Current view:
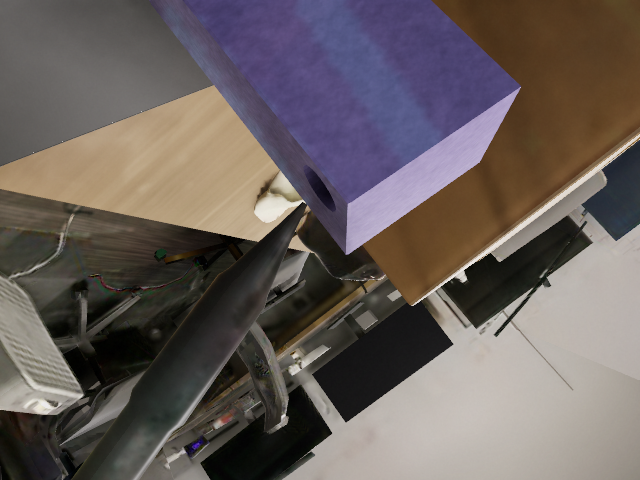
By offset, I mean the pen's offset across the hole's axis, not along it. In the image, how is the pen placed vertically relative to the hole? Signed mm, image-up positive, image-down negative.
-0.8 mm

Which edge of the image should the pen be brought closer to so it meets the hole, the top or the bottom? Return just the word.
top

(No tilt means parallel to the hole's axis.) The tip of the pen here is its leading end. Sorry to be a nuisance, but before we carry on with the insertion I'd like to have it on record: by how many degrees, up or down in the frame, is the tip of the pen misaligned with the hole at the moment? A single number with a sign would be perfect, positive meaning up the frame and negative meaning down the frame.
+20°

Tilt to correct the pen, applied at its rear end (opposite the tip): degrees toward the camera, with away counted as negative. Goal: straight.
-4°

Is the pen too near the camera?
No

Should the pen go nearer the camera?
Yes

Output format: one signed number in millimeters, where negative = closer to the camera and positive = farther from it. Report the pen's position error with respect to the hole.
5.9
